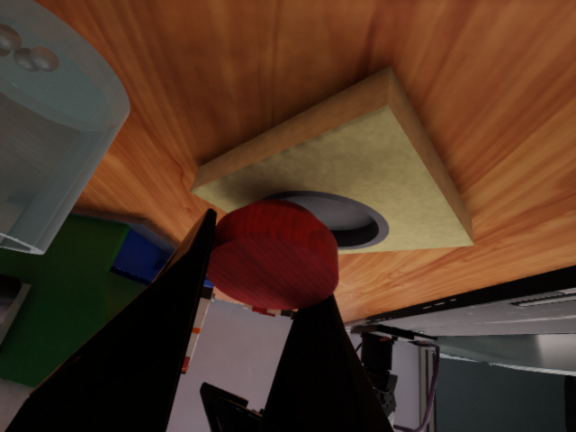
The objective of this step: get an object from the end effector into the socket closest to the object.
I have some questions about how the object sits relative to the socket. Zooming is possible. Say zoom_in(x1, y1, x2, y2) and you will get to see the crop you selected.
zoom_in(70, 100, 390, 420)
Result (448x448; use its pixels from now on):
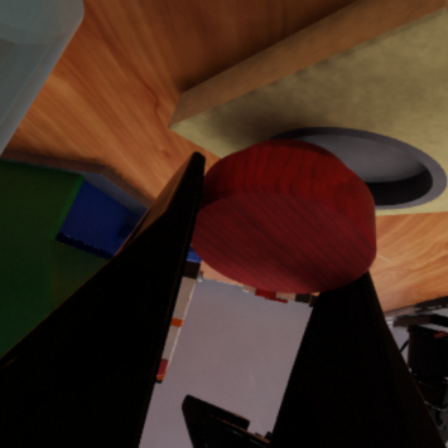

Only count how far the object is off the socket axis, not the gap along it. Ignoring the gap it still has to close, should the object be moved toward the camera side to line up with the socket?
No

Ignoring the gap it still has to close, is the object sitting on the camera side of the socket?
Yes

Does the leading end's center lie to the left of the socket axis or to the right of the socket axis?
Left

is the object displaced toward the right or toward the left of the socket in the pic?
toward the left

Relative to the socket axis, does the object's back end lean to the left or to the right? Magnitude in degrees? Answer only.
4 degrees right

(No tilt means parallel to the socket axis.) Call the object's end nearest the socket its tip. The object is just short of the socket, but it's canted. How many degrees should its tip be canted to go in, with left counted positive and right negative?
-4°

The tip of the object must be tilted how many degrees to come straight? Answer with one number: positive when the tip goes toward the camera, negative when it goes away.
+20°

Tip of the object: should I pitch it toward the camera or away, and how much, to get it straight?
Toward, 20°

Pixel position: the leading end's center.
[290, 185]

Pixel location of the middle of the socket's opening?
[348, 176]

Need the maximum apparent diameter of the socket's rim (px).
163

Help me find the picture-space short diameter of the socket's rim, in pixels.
66

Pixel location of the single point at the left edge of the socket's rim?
[271, 160]

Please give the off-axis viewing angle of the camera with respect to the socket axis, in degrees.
66

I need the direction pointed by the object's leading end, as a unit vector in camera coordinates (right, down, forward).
[0.10, -0.71, 0.70]

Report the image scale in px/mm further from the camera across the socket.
1.0

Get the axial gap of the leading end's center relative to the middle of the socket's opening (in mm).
11.4

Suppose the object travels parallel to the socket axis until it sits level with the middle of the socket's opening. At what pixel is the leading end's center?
[297, 157]

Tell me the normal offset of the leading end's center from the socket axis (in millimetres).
22.2
